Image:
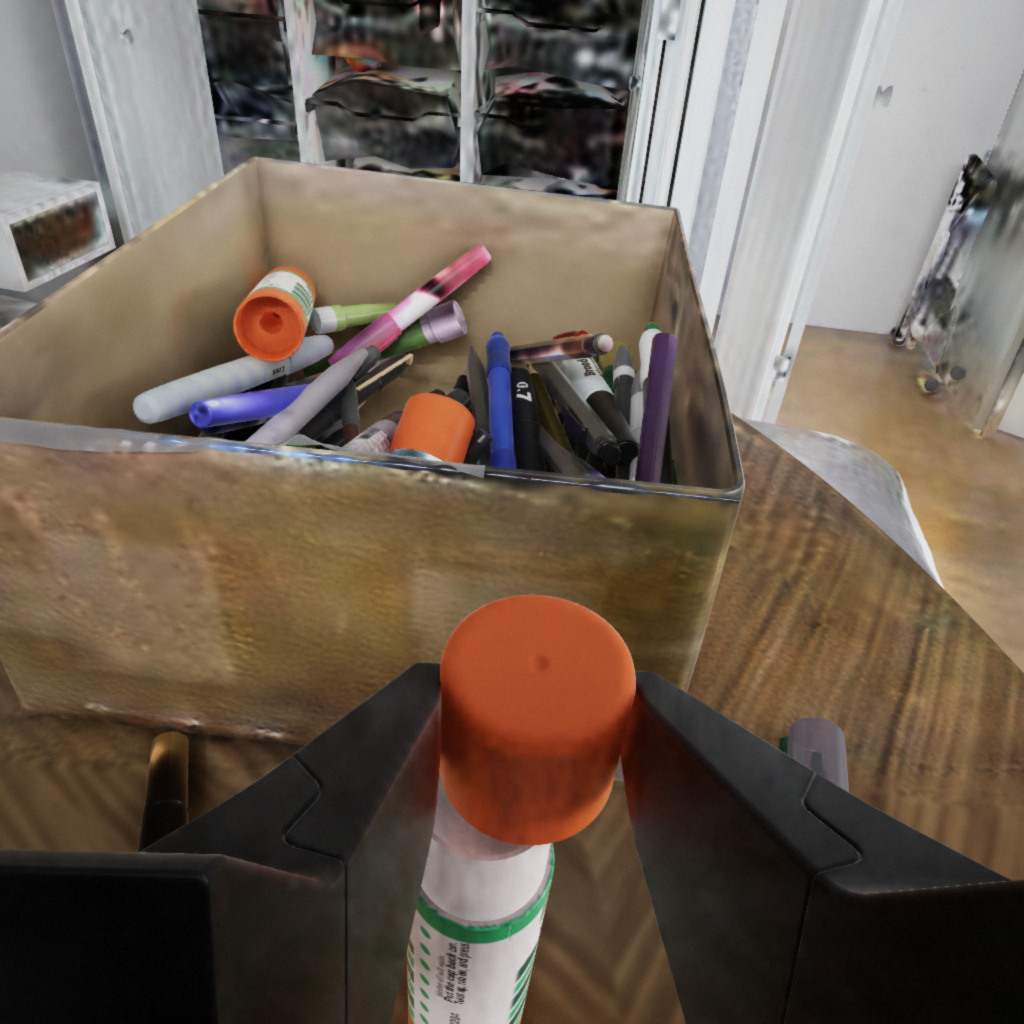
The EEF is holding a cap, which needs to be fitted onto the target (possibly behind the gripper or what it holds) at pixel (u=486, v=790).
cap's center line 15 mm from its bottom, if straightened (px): (536, 696)
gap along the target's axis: 11 mm
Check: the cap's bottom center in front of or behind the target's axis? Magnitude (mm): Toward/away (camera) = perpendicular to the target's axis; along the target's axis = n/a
1 mm in front
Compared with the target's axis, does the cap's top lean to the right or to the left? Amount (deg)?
1 degree left
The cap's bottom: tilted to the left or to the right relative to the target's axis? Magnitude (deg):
1 degree right
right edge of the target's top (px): (559, 800)
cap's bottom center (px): (526, 761)
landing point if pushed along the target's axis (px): (520, 801)
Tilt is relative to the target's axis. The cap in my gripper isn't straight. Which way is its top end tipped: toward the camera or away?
Toward the camera.
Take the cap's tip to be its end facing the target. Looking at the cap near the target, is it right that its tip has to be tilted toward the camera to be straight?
Yes
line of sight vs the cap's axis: 32 degrees
